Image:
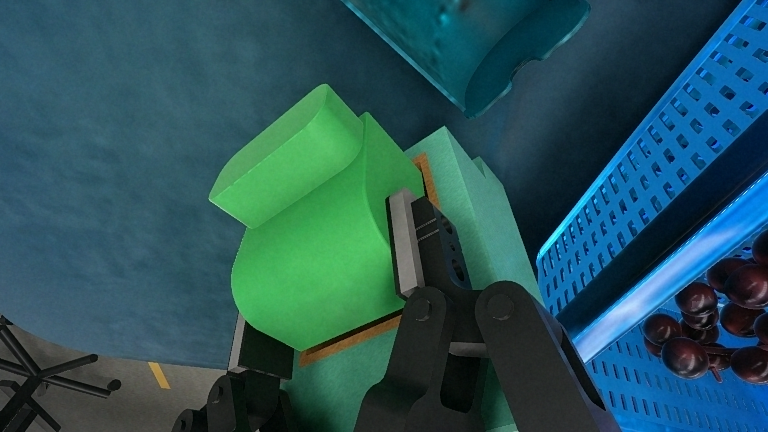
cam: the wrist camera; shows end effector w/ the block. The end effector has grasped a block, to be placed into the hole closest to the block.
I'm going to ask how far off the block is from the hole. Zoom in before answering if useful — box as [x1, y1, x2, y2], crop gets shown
[220, 72, 580, 432]
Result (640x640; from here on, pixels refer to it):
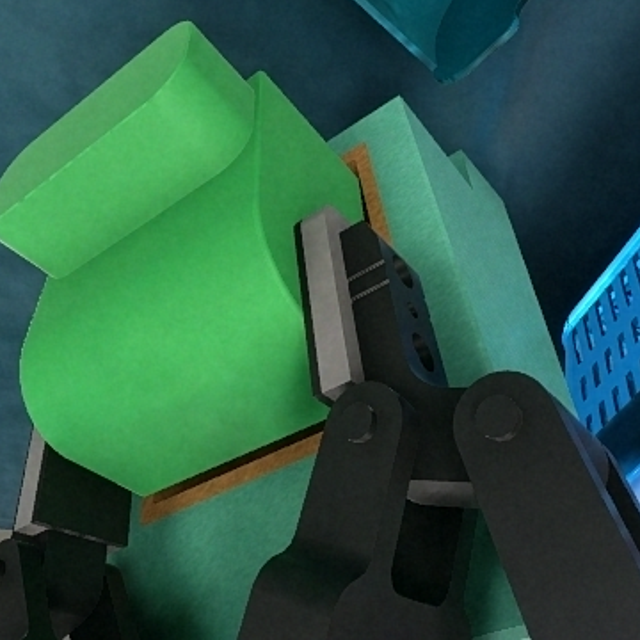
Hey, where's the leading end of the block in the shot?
(257, 327)
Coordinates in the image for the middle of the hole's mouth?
(259, 321)
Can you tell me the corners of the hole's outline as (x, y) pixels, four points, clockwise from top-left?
(163, 277), (355, 158), (411, 392), (153, 505)
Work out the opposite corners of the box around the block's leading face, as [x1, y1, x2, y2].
[141, 177, 388, 498]
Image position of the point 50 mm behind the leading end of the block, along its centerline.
(88, 193)
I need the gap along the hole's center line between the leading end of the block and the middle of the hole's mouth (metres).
0.0043 m
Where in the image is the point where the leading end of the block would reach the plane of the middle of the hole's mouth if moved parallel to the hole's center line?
(268, 335)
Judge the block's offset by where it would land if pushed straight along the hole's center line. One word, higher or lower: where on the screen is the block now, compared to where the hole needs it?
lower
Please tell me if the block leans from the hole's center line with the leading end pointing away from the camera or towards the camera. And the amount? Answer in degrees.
towards, 5°
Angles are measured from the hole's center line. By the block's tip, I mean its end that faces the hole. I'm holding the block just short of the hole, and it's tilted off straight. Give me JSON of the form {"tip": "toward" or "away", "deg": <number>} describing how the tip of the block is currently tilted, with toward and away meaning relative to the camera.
{"tip": "toward", "deg": 5}
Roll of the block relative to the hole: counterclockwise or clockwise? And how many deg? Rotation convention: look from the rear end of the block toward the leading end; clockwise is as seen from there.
clockwise, 1°
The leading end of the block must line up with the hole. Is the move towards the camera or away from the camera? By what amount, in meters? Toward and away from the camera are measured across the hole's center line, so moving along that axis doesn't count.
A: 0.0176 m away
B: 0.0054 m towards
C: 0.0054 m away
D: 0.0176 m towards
C
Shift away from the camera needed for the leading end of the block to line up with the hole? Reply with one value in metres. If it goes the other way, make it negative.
0.0054
